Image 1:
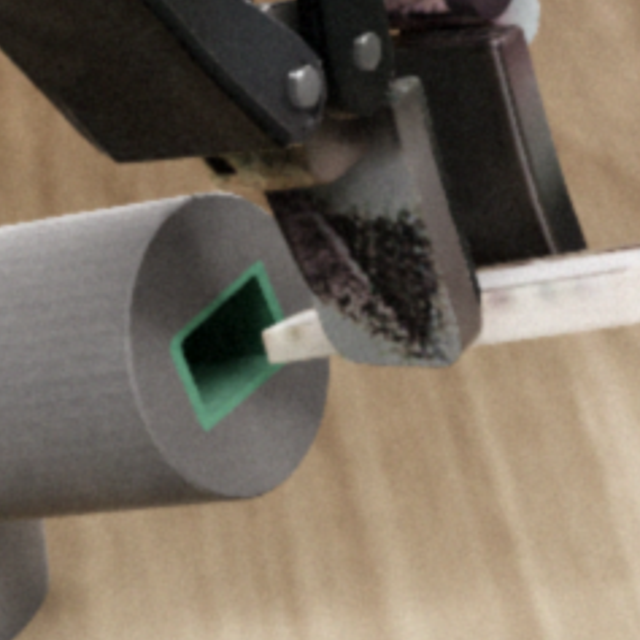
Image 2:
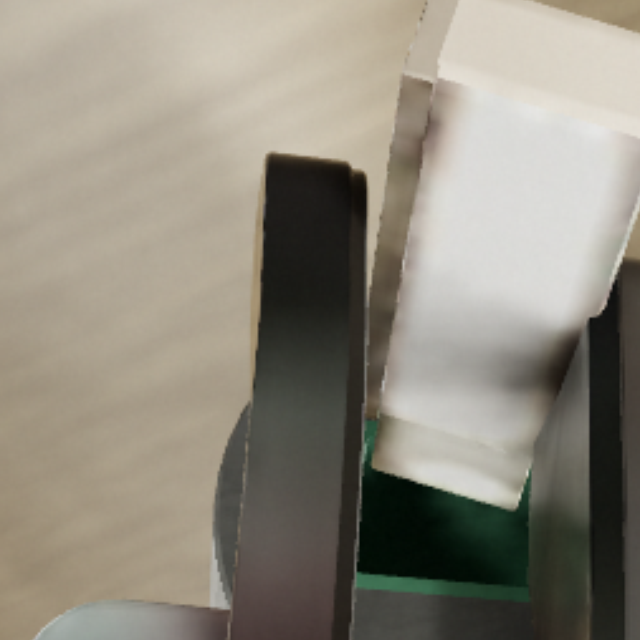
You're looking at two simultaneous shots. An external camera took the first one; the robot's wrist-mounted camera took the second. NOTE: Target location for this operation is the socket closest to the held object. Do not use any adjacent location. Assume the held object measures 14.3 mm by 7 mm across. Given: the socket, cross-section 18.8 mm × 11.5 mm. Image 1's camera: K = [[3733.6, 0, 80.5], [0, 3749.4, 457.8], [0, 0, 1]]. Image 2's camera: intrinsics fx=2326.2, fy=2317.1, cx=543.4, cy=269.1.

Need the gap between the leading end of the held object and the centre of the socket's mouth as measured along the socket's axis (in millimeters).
8 mm

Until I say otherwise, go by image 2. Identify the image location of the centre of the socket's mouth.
(474, 516)

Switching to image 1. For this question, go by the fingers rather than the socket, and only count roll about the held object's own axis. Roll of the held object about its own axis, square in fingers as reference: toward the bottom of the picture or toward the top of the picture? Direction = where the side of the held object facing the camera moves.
Up

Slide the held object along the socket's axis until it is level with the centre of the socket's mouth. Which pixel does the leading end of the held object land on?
(246, 341)

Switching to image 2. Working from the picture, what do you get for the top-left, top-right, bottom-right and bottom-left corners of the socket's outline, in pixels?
(363, 434), (598, 464), (588, 600), (346, 571)

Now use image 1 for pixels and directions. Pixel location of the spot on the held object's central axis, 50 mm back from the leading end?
(605, 289)

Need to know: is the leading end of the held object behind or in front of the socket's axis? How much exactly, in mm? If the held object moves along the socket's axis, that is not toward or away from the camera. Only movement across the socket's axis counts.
Behind, 3 mm

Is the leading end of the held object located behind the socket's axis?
Yes

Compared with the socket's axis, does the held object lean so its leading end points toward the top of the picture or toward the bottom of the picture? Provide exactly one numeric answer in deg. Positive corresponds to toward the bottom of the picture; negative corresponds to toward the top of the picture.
+0.7

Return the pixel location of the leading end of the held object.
(290, 335)

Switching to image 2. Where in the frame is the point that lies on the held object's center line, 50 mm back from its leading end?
(534, 133)

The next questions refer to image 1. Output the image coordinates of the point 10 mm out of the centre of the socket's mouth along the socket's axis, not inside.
(290, 337)

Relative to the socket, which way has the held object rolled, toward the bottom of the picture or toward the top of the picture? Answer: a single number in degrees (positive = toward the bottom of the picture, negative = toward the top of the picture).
-10.7

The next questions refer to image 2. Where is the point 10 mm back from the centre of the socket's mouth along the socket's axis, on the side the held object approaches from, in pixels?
(490, 468)

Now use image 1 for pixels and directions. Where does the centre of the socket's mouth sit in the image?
(232, 345)

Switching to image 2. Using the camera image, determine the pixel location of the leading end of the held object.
(450, 465)

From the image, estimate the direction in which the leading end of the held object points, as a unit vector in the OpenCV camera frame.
[-0.13, 0.45, 0.88]

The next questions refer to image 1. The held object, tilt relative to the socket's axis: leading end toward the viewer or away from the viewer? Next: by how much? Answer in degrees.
Toward, 0.3 deg

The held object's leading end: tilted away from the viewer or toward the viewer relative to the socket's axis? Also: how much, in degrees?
Toward, 0.3 deg

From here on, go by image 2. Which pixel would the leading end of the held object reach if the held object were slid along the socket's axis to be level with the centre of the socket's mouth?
(440, 501)
